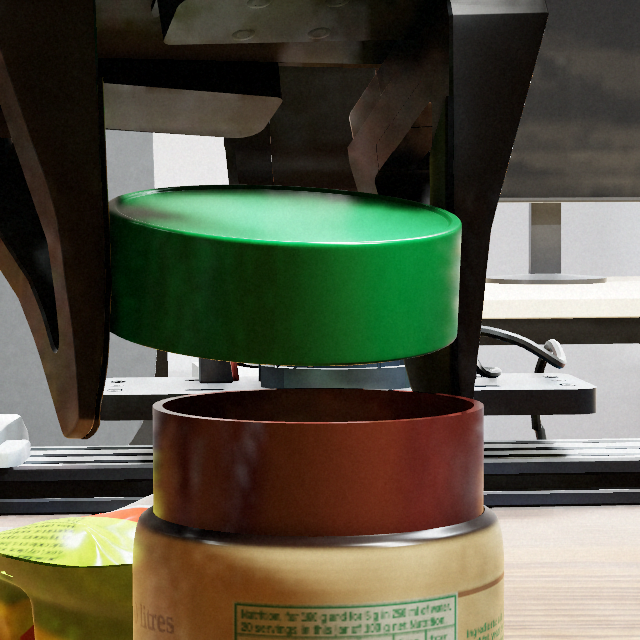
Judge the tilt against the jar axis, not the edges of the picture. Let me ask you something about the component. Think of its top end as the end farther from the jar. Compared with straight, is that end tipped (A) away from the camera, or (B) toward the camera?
B

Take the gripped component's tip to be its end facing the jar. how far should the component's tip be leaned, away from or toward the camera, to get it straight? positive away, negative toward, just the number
-8.8°

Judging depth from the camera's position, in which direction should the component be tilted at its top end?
Away from the camera's position

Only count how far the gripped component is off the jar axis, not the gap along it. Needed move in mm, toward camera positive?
11.8 mm

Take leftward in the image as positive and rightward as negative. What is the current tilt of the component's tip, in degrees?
3.0°

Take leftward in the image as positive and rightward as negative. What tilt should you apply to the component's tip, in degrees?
-3.0°

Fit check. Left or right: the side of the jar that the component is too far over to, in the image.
Left

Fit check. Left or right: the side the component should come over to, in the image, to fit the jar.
Right

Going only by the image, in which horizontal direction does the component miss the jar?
Leftward
